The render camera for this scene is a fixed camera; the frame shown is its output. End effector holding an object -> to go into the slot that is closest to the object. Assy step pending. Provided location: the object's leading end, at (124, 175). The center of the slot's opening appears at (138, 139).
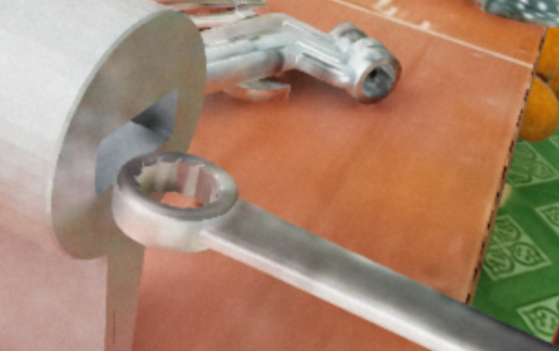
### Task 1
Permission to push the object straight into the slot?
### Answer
No. Twist the object 5° counterclockwise, as seen from its tail end. Move the object 6.4 mm up in the image and 3.7 mm farther from the camera. Then push it straight in.
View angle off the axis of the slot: 64°
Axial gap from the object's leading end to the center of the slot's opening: 2.1 mm
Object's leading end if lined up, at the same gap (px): (149, 144)
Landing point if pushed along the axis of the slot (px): (113, 170)
